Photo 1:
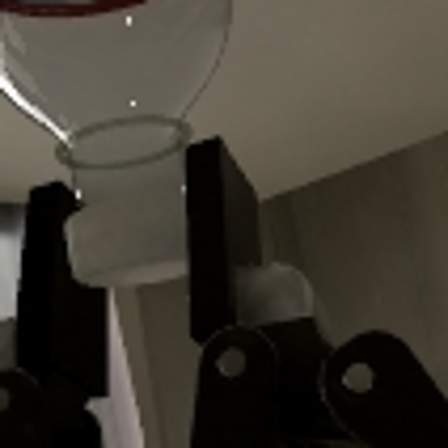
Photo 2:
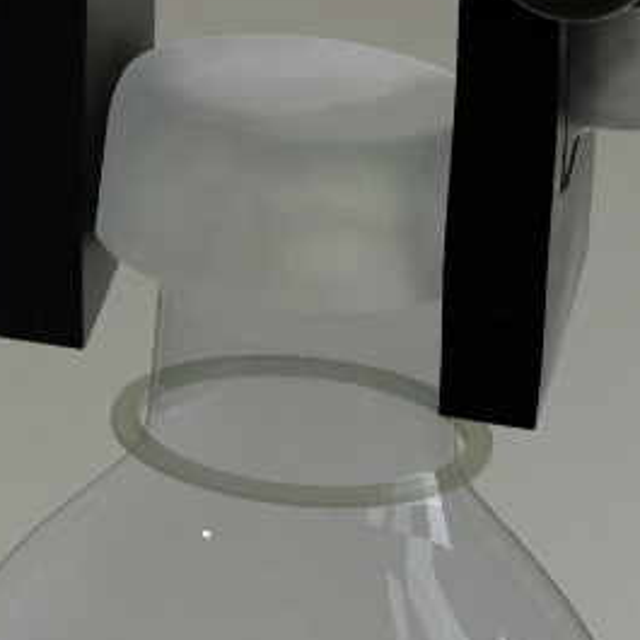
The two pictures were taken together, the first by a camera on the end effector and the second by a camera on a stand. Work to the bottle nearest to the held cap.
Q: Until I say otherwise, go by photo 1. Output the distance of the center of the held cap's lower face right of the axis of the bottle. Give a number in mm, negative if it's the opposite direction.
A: 0.5
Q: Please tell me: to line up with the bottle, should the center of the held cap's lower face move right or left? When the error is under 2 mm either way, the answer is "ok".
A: ok
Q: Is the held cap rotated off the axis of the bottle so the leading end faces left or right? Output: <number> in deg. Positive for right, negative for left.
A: 0
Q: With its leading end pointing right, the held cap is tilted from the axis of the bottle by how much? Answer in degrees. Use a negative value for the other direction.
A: 0
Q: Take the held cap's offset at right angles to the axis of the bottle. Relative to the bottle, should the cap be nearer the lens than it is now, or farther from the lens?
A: Farther
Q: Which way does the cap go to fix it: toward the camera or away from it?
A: Away from the camera, 3.1 mm.
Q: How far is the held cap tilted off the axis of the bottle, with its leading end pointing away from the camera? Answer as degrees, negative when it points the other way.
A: -1
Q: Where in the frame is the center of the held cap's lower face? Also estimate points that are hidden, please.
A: (138, 212)
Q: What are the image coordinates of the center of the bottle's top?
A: (132, 194)
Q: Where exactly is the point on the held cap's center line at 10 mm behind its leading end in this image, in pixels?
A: (146, 264)
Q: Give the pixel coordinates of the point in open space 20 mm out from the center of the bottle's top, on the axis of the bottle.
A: (149, 295)
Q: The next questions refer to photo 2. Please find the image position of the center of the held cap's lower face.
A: (289, 243)
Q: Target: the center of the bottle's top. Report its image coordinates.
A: (313, 294)
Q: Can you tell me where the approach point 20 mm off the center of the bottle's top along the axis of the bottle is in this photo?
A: (336, 31)
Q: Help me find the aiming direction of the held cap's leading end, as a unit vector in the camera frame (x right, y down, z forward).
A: [-0.09, 0.93, 0.35]
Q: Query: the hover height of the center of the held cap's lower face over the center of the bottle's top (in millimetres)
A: 4.6 mm
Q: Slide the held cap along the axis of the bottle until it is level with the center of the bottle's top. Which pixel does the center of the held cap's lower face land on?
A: (284, 303)
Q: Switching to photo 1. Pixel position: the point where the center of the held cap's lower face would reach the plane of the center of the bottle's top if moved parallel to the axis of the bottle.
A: (134, 190)
